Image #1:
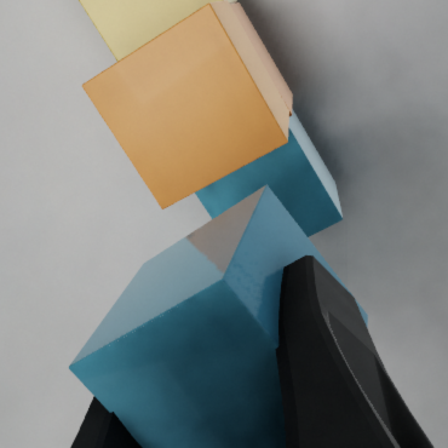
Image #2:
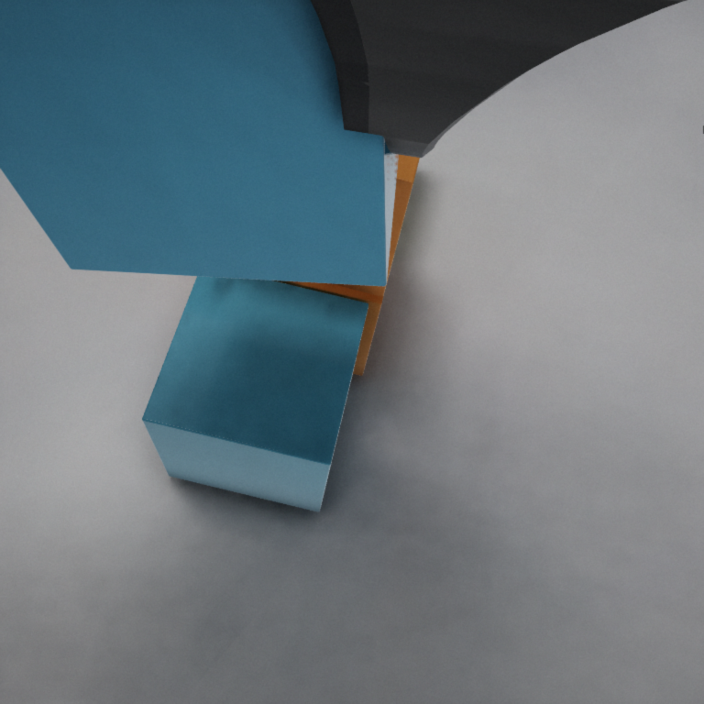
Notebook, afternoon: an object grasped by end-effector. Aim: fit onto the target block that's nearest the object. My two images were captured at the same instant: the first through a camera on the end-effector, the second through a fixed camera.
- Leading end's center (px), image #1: (251, 288)
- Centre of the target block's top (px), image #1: (264, 199)
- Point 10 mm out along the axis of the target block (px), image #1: (262, 209)
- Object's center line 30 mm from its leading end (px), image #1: (221, 370)
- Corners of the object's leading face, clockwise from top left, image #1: (143, 263), (267, 183), (368, 315), (238, 375)
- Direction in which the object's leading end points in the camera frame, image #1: [0.25, -0.42, 0.87]
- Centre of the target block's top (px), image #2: (262, 357)
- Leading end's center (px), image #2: (252, 158)
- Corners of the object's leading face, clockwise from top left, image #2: (147, 57), (407, 63), (386, 287), (69, 270)
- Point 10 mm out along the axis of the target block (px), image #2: (261, 336)
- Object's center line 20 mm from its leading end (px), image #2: (220, 28)
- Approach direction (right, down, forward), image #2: [-0.10, 0.45, 0.89]
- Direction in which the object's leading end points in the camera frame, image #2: [0.05, 0.48, 0.87]
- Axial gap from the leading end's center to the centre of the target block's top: 62.3 mm
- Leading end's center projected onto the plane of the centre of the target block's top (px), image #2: (260, 359)
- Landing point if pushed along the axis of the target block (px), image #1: (264, 200)

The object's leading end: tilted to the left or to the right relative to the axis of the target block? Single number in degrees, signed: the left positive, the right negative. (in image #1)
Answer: -7.0

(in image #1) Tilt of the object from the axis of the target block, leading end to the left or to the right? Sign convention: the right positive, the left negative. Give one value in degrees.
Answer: 7.0

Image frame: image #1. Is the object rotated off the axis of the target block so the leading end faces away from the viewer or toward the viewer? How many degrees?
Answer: Toward, 5.5°

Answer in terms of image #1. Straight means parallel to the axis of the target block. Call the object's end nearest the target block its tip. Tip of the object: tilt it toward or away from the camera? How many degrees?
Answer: Away, 5.5°

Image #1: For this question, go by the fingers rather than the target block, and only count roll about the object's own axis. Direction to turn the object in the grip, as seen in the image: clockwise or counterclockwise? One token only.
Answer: clockwise

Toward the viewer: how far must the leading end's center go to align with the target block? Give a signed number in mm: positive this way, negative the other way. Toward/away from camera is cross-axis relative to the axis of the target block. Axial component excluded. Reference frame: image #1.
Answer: 0.4

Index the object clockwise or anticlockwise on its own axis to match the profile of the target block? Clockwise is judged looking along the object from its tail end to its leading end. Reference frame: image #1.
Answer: Clockwise

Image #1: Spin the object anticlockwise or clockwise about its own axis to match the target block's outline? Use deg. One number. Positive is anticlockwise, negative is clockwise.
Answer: -6.3
